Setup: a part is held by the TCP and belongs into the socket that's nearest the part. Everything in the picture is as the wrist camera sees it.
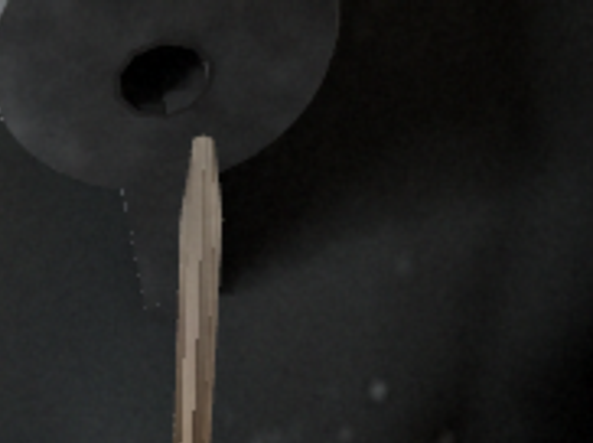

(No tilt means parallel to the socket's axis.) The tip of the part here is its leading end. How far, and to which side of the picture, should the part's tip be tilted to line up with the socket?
11° to the left
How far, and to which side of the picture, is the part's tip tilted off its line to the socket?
11° to the right
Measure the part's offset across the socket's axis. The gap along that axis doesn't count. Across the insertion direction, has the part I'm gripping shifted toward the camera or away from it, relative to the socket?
It has shifted away from the camera.
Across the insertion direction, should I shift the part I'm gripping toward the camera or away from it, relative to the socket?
I should shift it toward the camera.
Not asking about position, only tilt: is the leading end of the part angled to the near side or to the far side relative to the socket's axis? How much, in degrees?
8 deg to the near side
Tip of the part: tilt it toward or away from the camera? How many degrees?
Away, 8°
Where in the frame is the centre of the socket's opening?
(163, 81)
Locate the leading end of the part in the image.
(204, 134)
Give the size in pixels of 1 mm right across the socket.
11.6
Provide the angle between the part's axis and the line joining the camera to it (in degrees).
70
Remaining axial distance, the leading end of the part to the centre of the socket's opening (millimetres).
3.2 mm
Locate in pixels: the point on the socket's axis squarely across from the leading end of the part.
(169, 127)
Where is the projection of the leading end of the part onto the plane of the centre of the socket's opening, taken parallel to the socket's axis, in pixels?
(199, 89)
